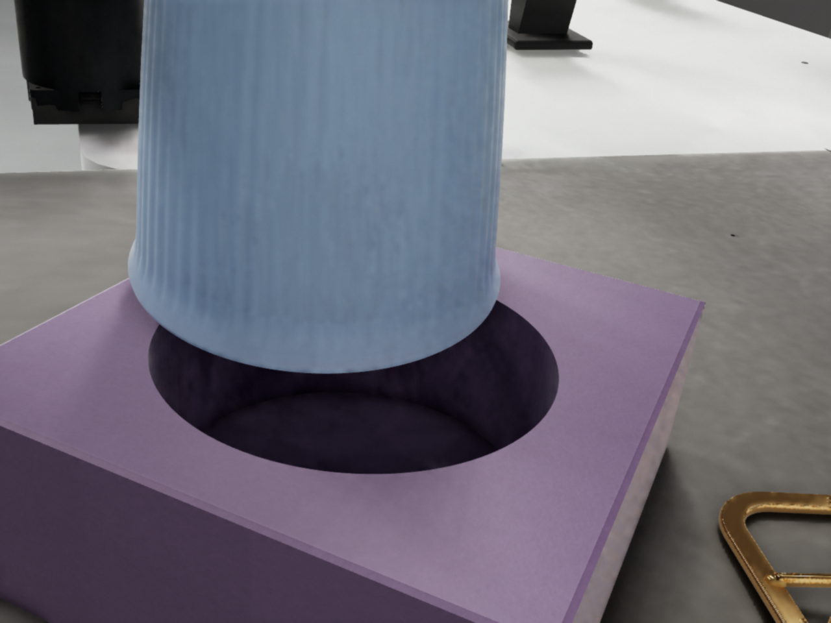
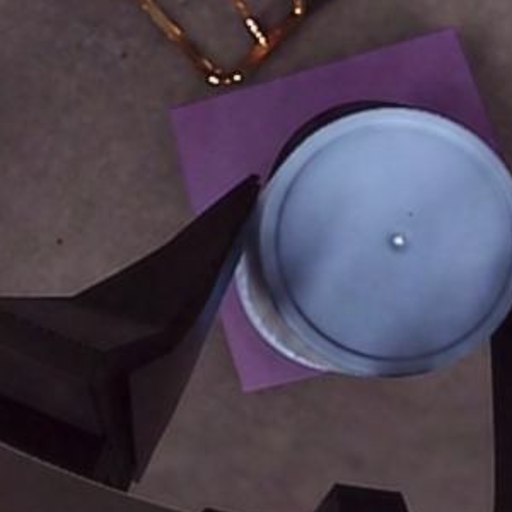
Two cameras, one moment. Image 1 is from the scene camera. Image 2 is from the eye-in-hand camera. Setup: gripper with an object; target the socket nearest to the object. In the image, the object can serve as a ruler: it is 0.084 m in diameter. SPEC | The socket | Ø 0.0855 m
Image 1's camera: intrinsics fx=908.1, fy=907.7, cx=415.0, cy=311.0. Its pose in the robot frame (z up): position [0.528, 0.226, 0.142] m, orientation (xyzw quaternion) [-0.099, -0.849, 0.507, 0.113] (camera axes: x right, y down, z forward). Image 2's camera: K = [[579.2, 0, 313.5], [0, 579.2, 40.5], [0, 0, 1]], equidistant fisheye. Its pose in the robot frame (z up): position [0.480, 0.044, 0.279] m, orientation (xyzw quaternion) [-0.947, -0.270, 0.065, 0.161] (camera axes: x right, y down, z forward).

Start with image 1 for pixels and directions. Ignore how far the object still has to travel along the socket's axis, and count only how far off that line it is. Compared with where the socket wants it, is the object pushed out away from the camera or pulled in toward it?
Pushed out

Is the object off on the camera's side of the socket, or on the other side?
the other side

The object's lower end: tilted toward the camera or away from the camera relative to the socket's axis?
Away

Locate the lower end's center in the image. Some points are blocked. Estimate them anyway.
(318, 263)

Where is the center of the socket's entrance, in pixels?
(357, 348)

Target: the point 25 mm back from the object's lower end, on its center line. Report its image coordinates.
(323, 163)

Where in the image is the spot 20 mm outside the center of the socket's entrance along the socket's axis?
(364, 262)

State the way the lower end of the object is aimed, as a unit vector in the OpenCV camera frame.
[-0.10, 0.83, 0.56]

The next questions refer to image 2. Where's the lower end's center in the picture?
(346, 263)

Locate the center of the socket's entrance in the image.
(372, 203)

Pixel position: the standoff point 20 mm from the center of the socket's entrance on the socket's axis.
(375, 199)

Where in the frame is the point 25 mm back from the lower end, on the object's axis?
(353, 260)

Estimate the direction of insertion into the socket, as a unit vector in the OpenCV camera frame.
[0.04, 0.34, 0.94]

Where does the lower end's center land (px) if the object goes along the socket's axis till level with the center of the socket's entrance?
(346, 262)

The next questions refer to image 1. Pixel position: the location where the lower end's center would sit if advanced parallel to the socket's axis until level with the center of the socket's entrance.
(317, 294)
